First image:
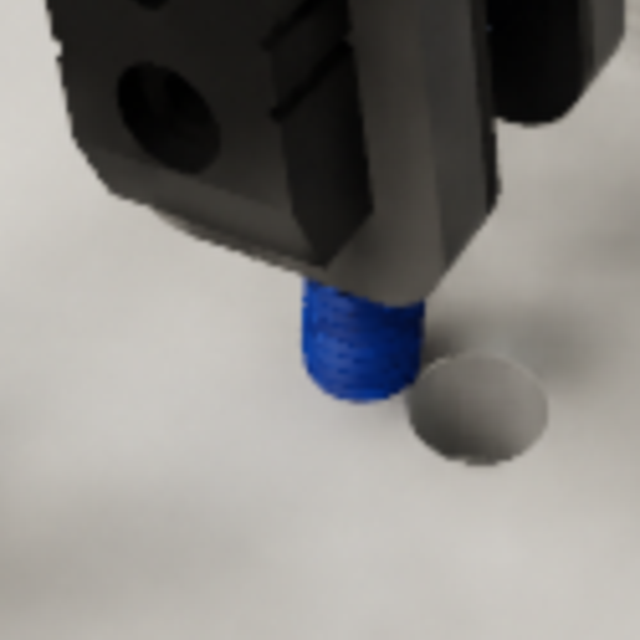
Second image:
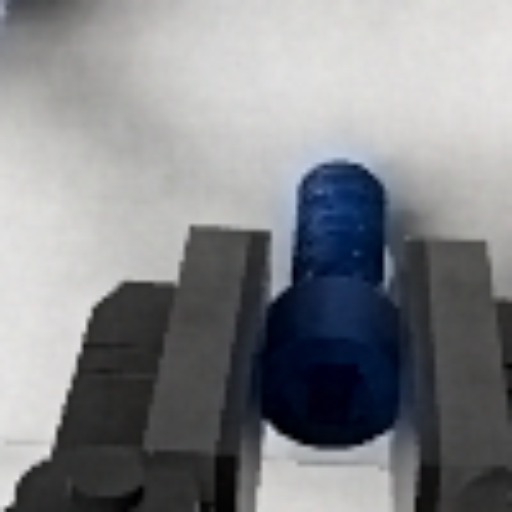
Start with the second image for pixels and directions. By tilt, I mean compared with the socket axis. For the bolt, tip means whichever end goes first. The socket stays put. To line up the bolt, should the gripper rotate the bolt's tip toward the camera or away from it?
Rotate the tip 6° away from the camera.
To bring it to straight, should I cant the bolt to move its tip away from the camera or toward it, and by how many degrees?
Tip away from the camera, 6°
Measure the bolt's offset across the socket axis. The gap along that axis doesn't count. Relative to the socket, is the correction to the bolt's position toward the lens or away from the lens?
Away from the lens
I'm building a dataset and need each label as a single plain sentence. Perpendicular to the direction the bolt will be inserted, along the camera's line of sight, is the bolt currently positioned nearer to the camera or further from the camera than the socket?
It is positioned nearer to the camera.
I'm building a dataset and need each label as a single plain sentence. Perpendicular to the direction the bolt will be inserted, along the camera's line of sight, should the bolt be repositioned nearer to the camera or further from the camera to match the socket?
It should be repositioned further from the camera.
